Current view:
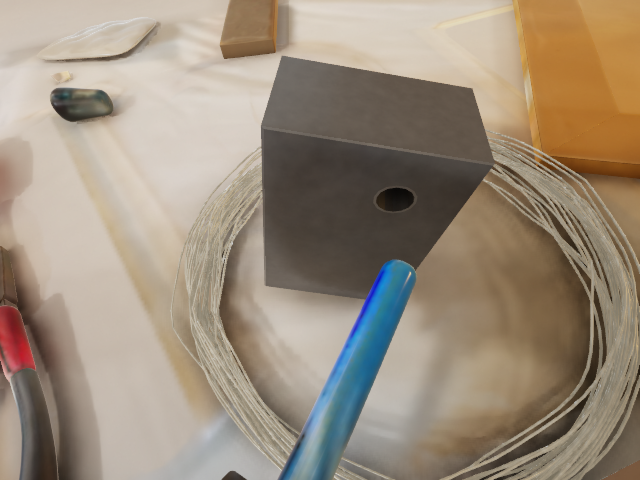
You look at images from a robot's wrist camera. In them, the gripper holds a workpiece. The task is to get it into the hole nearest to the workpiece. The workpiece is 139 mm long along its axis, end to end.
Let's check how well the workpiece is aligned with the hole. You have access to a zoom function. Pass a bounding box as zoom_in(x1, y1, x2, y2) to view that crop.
zoom_in(220, 110, 530, 420)
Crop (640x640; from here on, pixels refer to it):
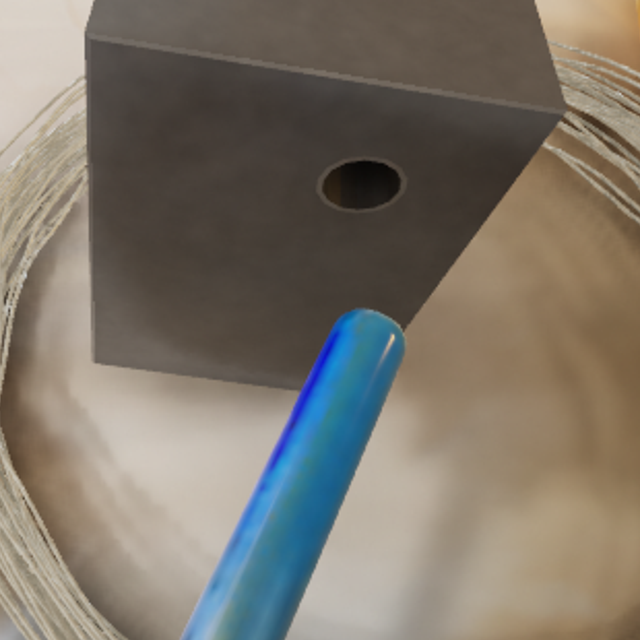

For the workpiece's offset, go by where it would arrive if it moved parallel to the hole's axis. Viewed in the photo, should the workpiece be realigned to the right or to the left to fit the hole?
Left

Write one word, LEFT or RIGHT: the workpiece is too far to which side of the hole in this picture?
RIGHT

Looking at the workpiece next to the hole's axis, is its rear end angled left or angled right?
left

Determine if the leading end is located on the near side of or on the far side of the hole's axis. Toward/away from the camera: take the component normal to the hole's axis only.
near side

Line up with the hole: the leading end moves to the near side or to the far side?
far side
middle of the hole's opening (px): (361, 186)
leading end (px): (377, 322)
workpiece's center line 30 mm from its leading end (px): (271, 551)
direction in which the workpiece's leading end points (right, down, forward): [0.48, -0.75, 0.45]
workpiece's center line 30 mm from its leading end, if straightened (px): (393, 585)
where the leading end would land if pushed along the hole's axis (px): (368, 172)
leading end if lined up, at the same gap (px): (369, 334)
